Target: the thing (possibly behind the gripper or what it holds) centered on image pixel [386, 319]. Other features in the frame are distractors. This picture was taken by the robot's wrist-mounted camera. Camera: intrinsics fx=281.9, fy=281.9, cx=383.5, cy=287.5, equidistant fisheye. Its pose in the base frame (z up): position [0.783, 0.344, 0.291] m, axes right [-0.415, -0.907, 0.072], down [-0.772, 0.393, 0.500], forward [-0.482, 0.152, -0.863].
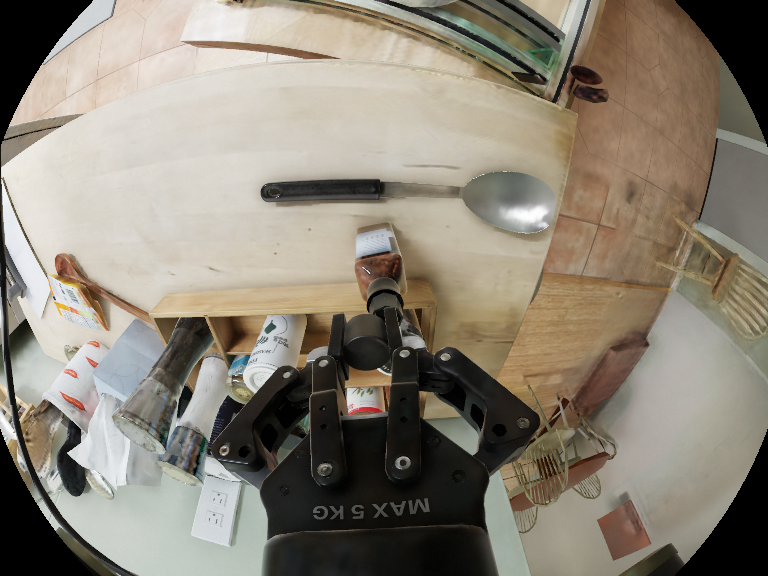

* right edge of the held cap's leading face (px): [387, 329]

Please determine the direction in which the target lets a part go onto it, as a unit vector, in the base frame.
[0.00, 0.00, -1.00]

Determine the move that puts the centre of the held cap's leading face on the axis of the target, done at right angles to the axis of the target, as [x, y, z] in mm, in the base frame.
[-7.6, -11.4, 0.0]

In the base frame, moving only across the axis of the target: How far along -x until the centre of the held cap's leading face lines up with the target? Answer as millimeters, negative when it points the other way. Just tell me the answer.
7.6

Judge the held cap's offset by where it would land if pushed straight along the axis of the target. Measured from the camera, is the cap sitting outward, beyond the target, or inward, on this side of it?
Inward
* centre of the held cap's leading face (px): [366, 331]

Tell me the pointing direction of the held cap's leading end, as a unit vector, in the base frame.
[0.01, 0.00, -1.00]
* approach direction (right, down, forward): [-0.07, -0.50, 0.86]
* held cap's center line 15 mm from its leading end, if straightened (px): [366, 348]

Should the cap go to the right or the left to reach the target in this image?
The right

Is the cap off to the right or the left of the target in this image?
The left

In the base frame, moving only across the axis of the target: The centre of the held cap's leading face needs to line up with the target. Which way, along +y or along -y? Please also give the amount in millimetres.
11.4 mm -y
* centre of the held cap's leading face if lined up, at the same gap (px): [388, 333]
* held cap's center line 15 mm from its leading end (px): [366, 348]
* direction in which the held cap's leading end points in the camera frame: [-0.08, -0.50, 0.86]
